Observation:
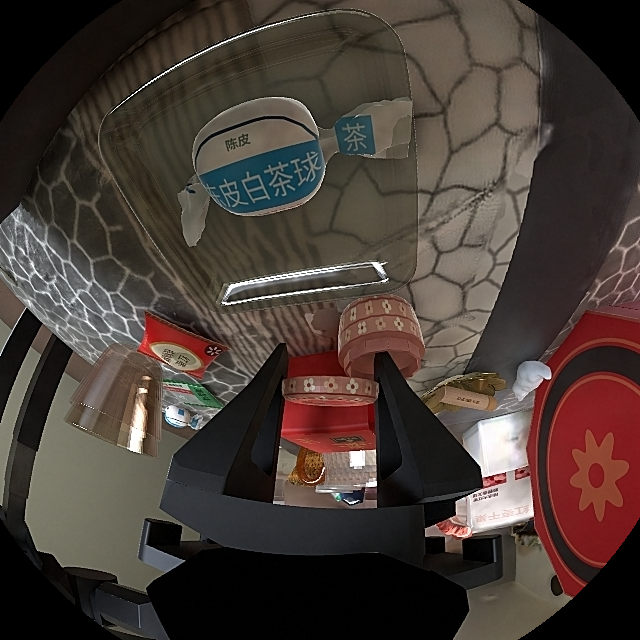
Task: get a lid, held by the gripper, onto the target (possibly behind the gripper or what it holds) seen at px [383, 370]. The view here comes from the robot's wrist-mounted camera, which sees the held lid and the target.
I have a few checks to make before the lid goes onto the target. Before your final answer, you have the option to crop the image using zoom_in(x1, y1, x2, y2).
zoom_in(190, 220, 490, 520)
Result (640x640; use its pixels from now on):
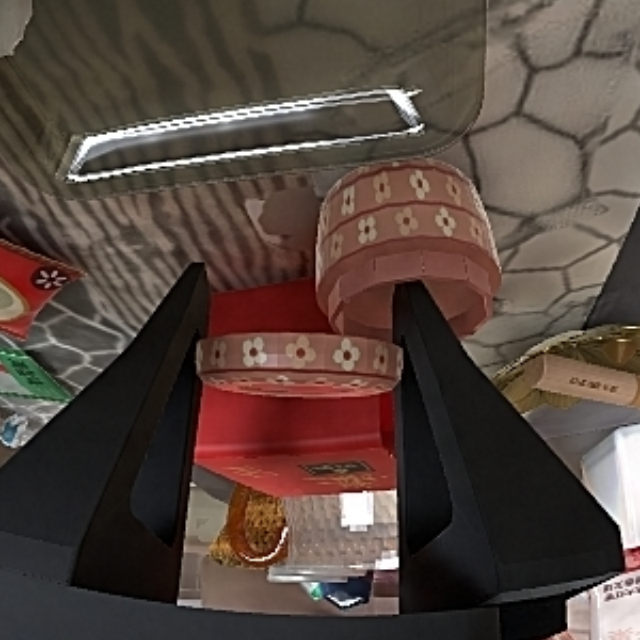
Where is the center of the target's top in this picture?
(412, 320)
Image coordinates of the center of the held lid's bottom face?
(299, 351)
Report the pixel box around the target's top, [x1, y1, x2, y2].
[330, 276, 493, 353]
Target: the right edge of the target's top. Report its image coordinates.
(493, 313)
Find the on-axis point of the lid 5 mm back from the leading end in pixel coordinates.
(298, 373)
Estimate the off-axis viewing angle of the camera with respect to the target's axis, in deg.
63.6
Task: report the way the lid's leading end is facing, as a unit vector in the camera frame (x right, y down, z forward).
[0.04, -0.92, 0.39]
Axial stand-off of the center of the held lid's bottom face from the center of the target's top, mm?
9 mm
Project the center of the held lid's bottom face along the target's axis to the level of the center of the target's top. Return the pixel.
(300, 316)
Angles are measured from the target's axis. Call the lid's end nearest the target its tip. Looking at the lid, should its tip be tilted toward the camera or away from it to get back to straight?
away
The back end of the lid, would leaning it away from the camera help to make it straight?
No
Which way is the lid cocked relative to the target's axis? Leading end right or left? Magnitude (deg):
2.6° right
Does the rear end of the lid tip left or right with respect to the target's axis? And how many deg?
2.6° left
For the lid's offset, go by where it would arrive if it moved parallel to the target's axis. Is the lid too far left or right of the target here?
left
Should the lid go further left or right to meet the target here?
right
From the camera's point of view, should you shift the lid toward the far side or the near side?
The far side
